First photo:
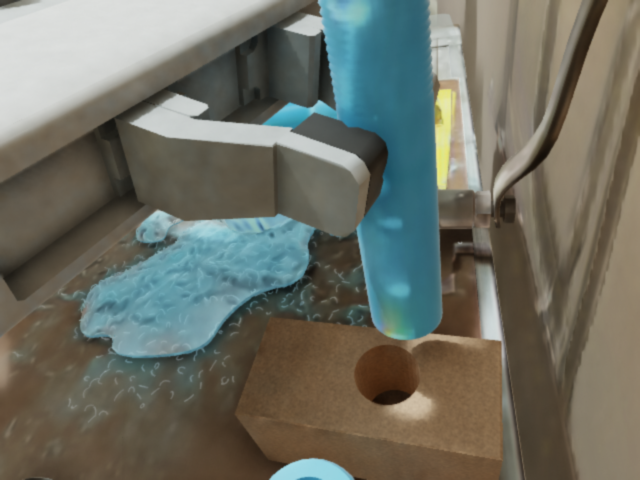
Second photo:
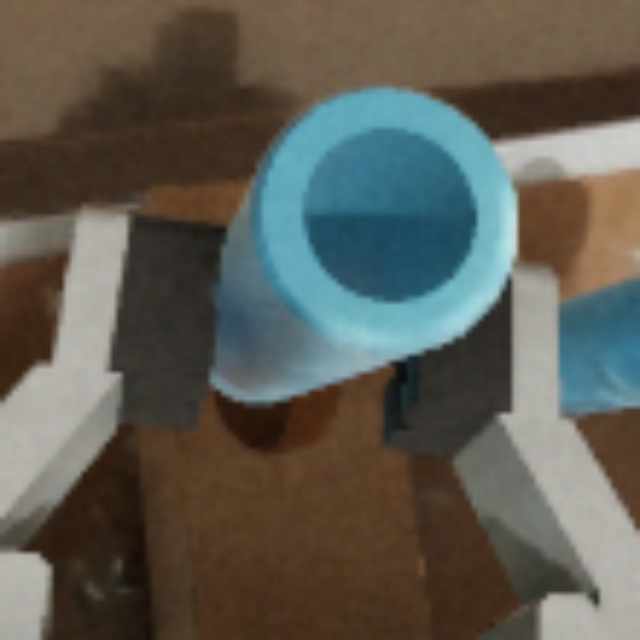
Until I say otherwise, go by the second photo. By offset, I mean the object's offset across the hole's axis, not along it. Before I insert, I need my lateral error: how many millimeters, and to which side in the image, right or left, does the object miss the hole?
8.8 mm, left
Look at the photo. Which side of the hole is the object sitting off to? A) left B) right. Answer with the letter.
A
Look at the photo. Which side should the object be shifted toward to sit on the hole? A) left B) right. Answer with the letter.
B
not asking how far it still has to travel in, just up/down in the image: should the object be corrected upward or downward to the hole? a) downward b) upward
a
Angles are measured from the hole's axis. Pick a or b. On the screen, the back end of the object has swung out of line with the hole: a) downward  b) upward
a
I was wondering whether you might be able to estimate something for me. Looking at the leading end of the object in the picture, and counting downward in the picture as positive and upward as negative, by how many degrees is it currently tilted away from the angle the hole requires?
-3°
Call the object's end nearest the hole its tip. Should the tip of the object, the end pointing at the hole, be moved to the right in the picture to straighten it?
No
